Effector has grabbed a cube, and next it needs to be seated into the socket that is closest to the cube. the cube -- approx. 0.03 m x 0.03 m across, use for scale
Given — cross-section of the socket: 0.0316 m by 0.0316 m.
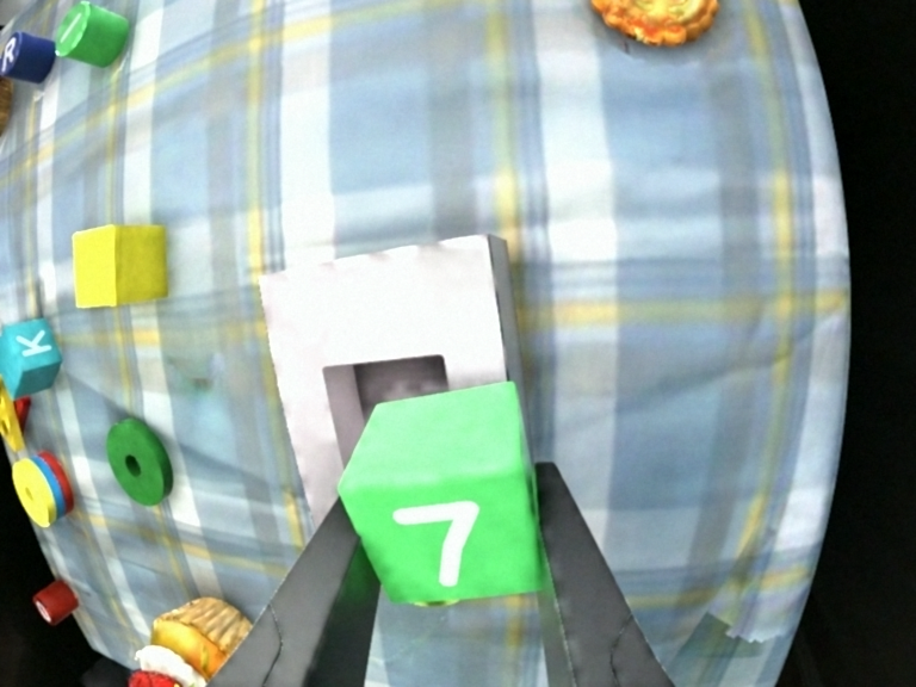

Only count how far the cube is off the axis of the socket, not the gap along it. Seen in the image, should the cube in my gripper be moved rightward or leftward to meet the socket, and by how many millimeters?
Leftward, 18.5 mm
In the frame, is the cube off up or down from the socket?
down
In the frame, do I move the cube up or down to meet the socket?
up
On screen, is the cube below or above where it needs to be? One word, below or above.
below
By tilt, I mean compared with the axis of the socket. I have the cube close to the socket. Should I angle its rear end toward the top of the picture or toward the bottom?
Top
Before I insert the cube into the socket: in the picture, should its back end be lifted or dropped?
Lifted
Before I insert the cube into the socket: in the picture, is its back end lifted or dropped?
Dropped
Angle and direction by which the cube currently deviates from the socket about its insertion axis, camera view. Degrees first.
3° counterclockwise
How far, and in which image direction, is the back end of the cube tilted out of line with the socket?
7° to the right
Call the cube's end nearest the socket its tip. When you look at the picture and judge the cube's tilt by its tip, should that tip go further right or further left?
The tip should go further right.
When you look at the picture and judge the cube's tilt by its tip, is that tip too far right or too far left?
The tip is too far left.
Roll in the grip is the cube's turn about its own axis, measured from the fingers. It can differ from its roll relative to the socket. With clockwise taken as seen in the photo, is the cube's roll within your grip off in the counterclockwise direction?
Yes
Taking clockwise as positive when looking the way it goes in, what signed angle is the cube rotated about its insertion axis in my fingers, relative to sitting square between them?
-11°
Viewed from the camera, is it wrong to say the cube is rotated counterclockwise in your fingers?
No
